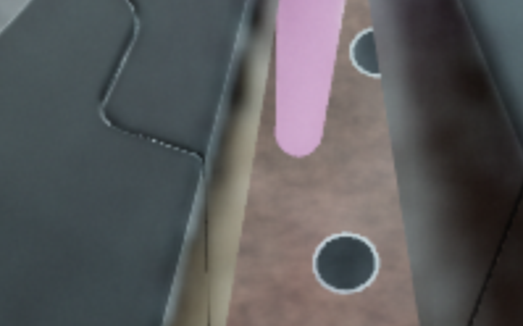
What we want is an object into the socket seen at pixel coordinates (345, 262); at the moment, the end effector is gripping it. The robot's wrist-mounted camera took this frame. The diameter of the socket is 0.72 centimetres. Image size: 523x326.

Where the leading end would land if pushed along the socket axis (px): [304, 191]

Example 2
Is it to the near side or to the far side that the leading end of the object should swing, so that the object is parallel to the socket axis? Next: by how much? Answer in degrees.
Near side, 2°

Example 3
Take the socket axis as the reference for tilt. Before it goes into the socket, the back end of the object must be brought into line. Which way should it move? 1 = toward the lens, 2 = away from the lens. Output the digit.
2
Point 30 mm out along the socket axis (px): [337, 134]
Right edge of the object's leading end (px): [321, 137]
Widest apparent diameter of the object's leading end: 46 px
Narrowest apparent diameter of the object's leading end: 40 px

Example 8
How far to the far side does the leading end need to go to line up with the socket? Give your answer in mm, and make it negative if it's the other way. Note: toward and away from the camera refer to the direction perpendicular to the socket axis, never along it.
-10.3

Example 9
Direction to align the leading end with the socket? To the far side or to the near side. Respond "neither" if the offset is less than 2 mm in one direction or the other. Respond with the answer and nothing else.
Near side
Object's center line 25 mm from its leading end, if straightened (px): [283, 11]
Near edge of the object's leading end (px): [299, 158]

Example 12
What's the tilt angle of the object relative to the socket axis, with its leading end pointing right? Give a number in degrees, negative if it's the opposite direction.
-6

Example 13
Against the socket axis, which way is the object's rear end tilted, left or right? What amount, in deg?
Right, 6°
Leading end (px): [298, 138]
